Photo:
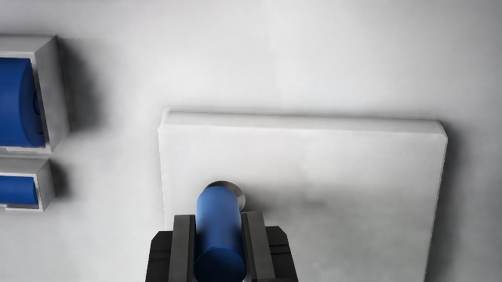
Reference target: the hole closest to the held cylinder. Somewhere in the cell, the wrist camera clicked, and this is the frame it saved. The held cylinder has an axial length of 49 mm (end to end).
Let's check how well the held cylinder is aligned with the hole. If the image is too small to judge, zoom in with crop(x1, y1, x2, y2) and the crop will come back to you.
crop(170, 112, 340, 282)
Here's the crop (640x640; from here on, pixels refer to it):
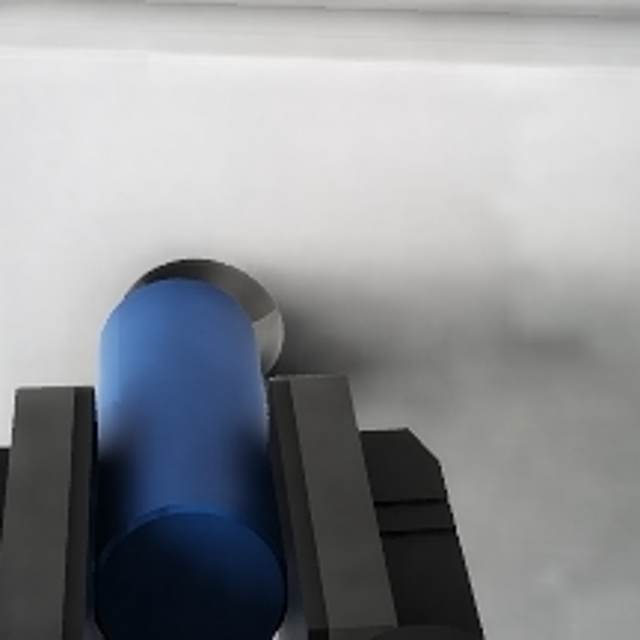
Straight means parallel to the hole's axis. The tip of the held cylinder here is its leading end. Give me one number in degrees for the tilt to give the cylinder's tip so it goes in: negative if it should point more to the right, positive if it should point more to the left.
-7°
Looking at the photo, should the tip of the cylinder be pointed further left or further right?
It should be pointed further right.
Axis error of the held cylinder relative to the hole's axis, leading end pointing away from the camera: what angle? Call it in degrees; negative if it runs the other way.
11
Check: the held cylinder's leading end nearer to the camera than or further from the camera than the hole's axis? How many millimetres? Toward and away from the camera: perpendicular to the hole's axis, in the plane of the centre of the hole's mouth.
0.4 mm further
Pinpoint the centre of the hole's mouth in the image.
(200, 330)
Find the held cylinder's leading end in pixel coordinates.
(178, 350)
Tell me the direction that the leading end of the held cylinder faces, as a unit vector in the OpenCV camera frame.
[-0.07, -0.30, 0.95]
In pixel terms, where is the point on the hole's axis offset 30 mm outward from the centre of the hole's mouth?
(160, 507)
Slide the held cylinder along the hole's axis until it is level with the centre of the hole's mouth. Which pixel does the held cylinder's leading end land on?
(183, 330)
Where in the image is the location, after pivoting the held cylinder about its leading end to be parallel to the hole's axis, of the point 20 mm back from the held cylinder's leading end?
(150, 467)
